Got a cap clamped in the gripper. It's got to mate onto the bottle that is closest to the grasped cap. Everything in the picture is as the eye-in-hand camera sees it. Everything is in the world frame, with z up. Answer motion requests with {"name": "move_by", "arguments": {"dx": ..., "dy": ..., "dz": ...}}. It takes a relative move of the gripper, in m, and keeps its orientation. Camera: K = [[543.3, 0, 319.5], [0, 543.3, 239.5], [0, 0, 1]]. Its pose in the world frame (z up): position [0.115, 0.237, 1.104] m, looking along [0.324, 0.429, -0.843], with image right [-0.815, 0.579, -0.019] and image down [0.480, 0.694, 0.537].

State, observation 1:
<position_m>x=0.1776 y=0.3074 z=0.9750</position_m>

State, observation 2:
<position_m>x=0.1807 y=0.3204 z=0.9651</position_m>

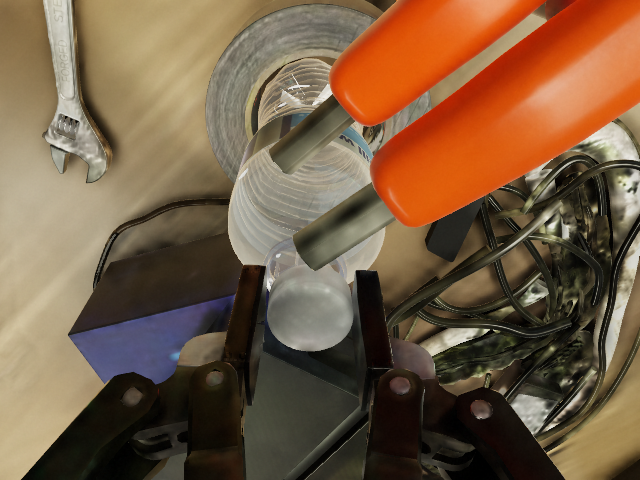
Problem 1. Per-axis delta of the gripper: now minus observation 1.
x=0.0031 y=0.0130 z=-0.0099
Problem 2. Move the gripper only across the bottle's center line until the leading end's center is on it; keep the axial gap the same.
{"name": "move_by", "arguments": {"dx": 0.0040, "dy": 0.0006, "dz": 0.0000}}
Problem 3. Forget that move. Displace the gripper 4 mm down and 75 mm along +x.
{"name": "move_by", "arguments": {"dx": 0.0750, "dy": 0.0000, "dz": -0.0040}}
